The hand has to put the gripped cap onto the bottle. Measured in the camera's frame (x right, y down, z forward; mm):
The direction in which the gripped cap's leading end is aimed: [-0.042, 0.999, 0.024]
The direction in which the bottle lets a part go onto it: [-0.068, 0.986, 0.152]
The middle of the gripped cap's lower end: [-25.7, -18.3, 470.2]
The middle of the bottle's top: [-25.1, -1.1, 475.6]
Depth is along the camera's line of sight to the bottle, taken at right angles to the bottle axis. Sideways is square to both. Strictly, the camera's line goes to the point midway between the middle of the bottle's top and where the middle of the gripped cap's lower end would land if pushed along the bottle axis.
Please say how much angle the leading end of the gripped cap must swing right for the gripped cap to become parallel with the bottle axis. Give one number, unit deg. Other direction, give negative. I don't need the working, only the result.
-1.1
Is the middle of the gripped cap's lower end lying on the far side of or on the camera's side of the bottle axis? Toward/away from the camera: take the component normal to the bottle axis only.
Camera's side
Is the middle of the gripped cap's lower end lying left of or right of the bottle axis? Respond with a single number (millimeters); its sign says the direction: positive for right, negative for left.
-2
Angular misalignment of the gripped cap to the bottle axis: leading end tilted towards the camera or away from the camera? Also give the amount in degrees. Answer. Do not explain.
7.4° towards
